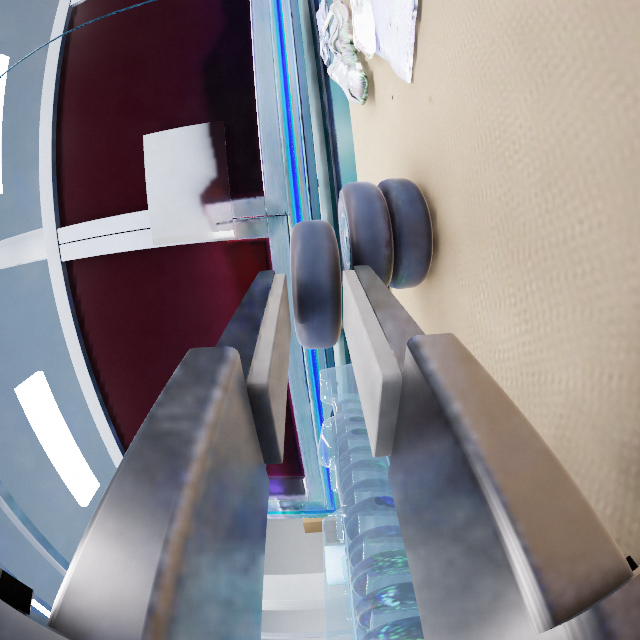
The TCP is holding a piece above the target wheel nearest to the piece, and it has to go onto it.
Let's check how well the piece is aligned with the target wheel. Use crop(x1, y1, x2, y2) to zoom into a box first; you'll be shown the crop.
crop(110, 150, 480, 520)
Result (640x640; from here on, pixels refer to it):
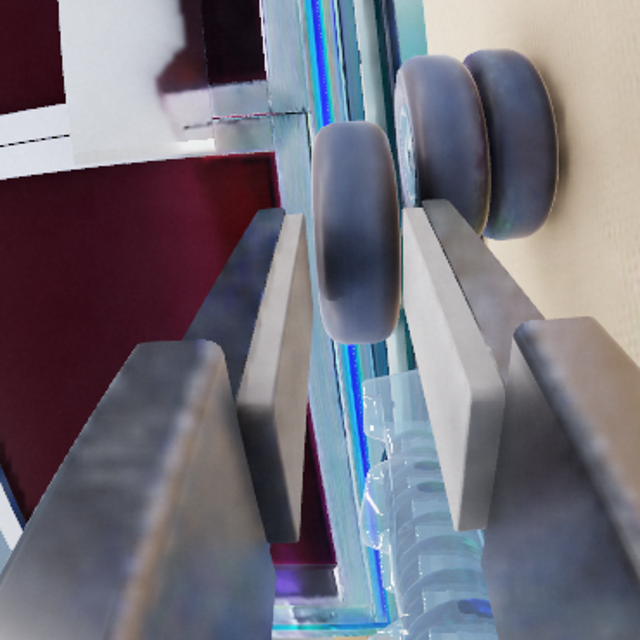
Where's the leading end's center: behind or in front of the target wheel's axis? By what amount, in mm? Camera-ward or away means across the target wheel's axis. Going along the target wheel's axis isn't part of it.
Unclear from this view: somewhere between 15.0 mm in front and 2.0 mm in front. A closer look or another angle would help.
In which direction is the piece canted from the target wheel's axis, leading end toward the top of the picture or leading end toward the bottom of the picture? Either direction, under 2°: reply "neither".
Down
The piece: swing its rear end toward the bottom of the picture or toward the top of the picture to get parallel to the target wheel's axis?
Down
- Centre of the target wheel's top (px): (404, 154)
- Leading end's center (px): (392, 230)
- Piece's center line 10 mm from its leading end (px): (341, 233)
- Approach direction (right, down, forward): [0.99, -0.11, 0.01]
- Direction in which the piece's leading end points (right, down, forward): [1.00, -0.06, 0.03]
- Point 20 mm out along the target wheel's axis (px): (313, 164)
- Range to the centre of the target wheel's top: 12.3 cm
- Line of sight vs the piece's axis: 85°
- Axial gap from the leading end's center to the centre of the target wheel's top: 5.5 mm
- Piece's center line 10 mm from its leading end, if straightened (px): (341, 236)
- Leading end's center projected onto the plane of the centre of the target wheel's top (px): (419, 228)
